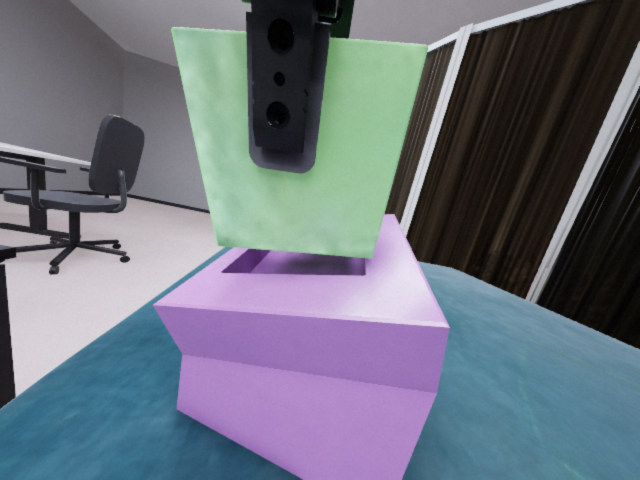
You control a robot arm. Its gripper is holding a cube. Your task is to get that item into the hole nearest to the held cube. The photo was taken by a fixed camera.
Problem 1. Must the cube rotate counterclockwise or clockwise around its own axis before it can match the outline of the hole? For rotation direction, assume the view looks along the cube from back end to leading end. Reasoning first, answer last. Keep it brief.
Across its leading end, its midline runs from (245, 222) to (360, 231)
Matched to the hole, that would run from (250, 218) to (360, 235)
So it's rolled about 10° counterclockwise
Answer: clockwise
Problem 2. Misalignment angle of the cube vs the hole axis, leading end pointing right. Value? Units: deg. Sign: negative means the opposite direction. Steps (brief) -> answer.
Leading end at (302, 226)
20 mm back along its center line: (303, 192)
If it were straight, that would be at (297, 192)
The difference has a component of 6.8 px right
At about 1.79 px/mm, that's 6.8 / 1.79 = 3.8 mm
Its back end leans asin(3.8 / 20) = 11° that way, so its leading end points left
Answer: -11
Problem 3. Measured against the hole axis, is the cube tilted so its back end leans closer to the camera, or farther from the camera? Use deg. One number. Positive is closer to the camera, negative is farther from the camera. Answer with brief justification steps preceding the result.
If it were straight, the cube would be seen about 72° from end-on
It's seen about 70° from end-on
Its back end leans 72 - 70 = 2° closer to the camera, so its leading end points farther from the camera
Answer: 2
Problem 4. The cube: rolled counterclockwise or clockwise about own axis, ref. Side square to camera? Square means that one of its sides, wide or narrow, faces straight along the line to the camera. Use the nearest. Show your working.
Across its leading end, its midline runs from (245, 222) to (360, 231)
Square to the camera, that would run from (243, 224) to (358, 228)
So it's rolled about 6° clockwise
Answer: clockwise
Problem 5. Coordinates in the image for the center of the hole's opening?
(305, 242)
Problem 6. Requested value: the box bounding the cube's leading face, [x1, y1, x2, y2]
[214, 207, 372, 259]
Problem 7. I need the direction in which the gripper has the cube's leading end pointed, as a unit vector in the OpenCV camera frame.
[-0.07, 0.91, 0.41]
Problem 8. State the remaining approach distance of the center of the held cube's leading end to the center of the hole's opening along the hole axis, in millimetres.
10.1 mm
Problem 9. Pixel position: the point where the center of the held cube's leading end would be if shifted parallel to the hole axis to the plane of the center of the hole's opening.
(305, 241)
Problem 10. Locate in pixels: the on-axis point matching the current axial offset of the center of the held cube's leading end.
(303, 226)
